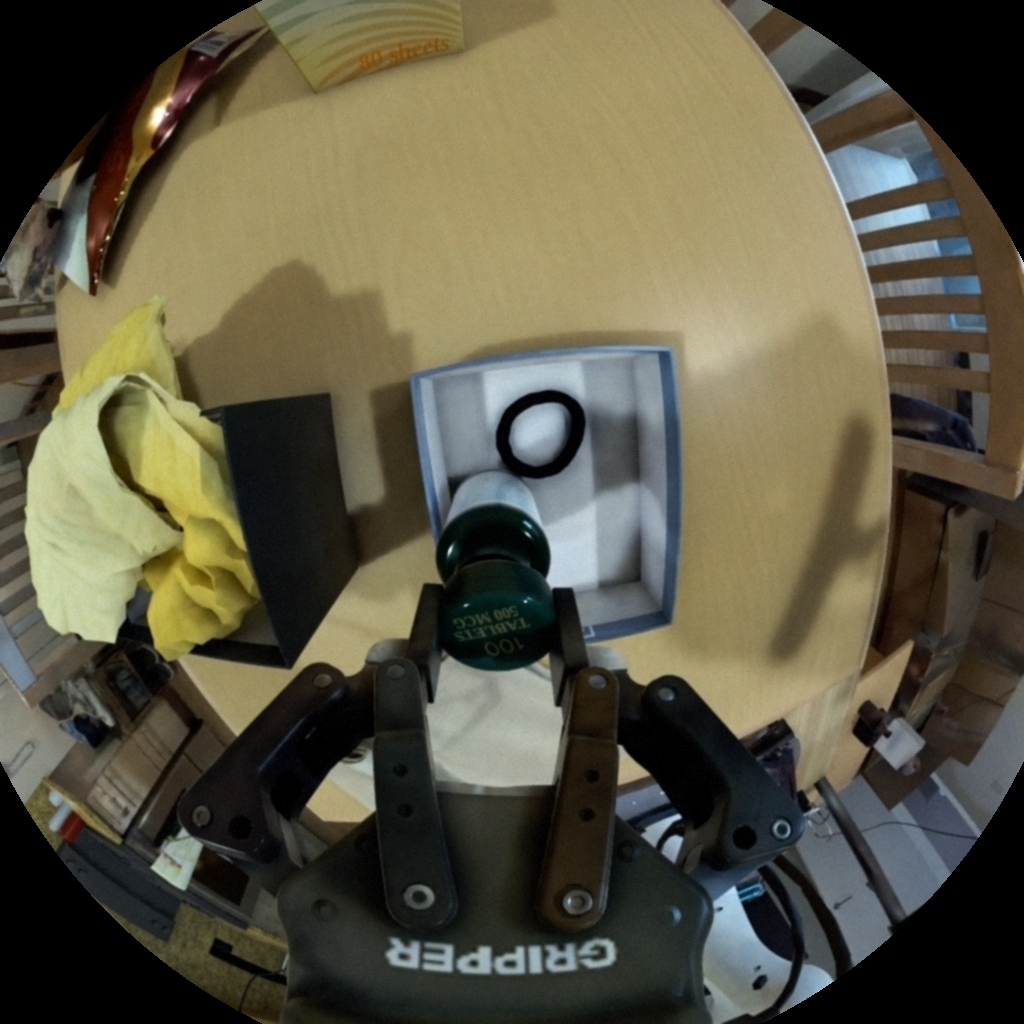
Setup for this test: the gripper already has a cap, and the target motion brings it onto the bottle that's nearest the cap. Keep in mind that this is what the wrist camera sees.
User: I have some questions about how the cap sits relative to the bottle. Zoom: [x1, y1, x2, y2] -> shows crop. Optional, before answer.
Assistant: [400, 520, 580, 700]
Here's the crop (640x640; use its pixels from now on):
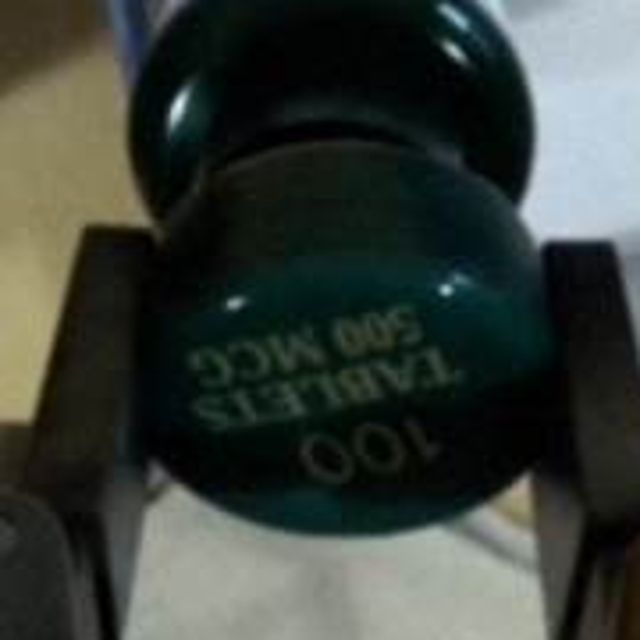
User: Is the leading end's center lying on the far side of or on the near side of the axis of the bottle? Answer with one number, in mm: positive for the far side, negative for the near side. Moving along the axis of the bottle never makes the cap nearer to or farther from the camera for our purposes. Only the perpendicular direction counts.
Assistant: 0
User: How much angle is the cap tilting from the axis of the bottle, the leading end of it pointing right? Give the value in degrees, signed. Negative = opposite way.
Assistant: 0
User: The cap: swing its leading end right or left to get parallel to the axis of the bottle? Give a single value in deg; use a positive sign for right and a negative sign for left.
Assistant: 0
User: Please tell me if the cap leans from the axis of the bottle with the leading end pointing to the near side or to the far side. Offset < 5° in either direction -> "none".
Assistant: Near side
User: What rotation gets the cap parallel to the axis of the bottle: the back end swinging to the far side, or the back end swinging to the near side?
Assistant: Near side
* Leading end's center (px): [346, 289]
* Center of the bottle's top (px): [329, 252]
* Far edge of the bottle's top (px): [330, 374]
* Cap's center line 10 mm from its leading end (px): [346, 363]
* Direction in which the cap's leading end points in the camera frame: [-0.03, -0.53, 0.85]
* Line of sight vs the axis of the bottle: 30°
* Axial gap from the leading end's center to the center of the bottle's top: 8 mm
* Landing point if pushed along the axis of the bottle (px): [346, 249]
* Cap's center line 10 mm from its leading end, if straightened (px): [347, 344]
